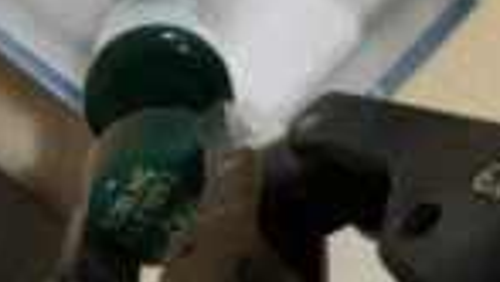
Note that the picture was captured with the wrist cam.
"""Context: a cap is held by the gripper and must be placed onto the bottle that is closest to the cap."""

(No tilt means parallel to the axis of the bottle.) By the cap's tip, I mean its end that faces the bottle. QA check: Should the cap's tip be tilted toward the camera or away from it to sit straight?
The tip should be tilted 11° away from the camera.
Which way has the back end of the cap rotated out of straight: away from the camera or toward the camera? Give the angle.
Away from the camera, 11°
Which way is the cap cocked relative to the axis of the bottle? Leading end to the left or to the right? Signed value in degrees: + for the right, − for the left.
-9
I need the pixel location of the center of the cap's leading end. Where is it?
(158, 170)
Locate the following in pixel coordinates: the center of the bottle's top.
(158, 131)
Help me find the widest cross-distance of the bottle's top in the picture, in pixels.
105
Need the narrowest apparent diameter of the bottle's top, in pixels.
96
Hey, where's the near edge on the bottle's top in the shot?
(158, 81)
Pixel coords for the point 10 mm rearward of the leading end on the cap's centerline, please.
(164, 193)
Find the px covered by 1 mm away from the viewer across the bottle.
3.1
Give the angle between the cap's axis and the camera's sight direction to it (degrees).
38
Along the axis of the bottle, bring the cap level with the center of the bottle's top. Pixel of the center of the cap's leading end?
(158, 137)
